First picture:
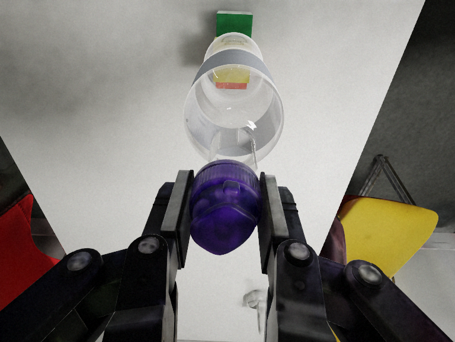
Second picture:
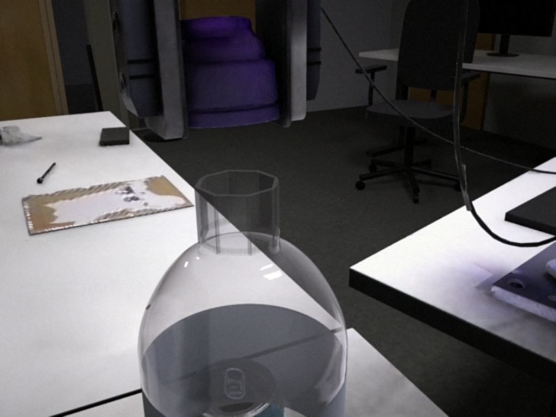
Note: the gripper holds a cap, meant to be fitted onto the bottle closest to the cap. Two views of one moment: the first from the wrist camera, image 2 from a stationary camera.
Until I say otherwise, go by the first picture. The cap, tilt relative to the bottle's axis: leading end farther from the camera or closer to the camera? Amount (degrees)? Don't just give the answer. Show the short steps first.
Leading end at x=226, y=189
20 mm back along its center line: x=225, y=217
If it were straight, that would be at x=225, y=222
The difference has a component of 4.6 px closer to the camera
At about 1.74 px/mm, that's 4.6 / 1.74 = 2.6 mm
Its back end leans asin(2.6 / 20) = 7° that way, so its leading end points farther from the camera
So: farther, 7 degrees
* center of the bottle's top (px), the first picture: x=233, y=165
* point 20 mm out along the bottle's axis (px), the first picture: x=232, y=190
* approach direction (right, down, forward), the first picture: [0.02, -0.59, 0.81]
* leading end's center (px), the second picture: x=225, y=121
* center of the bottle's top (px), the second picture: x=237, y=181
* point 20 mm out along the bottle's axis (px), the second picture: x=234, y=118
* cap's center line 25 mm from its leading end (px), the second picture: x=217, y=32
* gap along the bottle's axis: 19.5 mm
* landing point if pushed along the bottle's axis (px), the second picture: x=228, y=183
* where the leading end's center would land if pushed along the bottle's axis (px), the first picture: x=227, y=166

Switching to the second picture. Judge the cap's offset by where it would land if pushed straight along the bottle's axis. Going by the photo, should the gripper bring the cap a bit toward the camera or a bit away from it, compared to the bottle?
A bit away from the camera, 1.5 mm.

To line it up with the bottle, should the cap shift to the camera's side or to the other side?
the other side
